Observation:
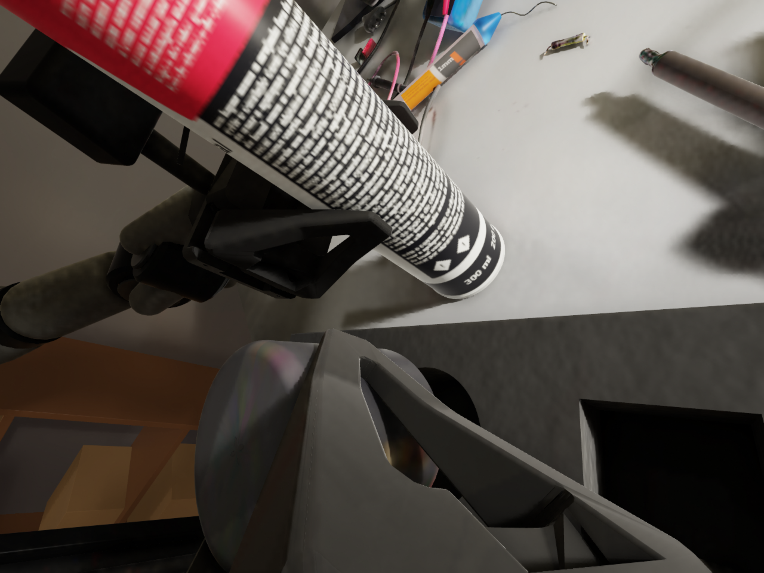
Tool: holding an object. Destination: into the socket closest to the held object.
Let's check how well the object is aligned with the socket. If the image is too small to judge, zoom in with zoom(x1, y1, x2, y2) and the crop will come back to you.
zoom(170, 193, 550, 573)
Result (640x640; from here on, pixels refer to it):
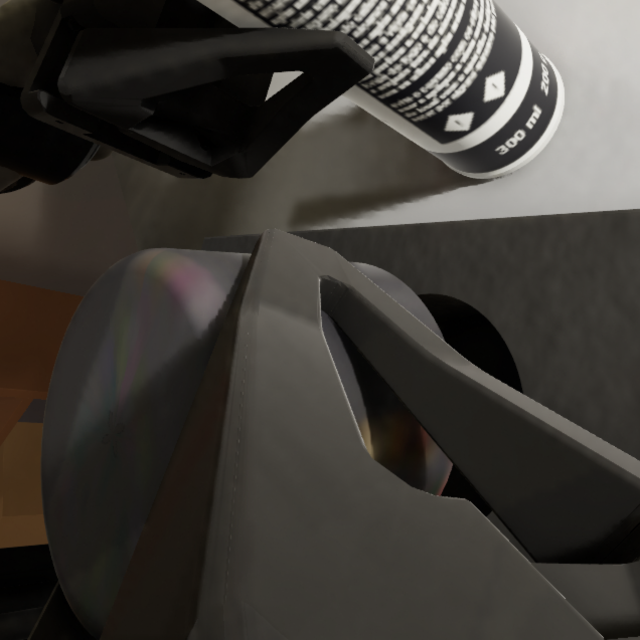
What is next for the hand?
Tilt the object's tail end 11 deg toward the top of the picture and 2 deg to the far side, pivoting on its leading end. Shift the object 0.6 mm toward the bottom of the picture and 2.9 mm to the far side. Then slide it straight in.
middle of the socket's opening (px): (421, 404)
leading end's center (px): (345, 392)
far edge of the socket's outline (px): (341, 394)
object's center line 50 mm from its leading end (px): (116, 432)
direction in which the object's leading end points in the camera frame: [0.64, 0.20, 0.74]
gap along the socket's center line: 31.5 mm
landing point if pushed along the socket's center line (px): (431, 403)
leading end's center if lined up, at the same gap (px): (335, 393)
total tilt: 11 deg
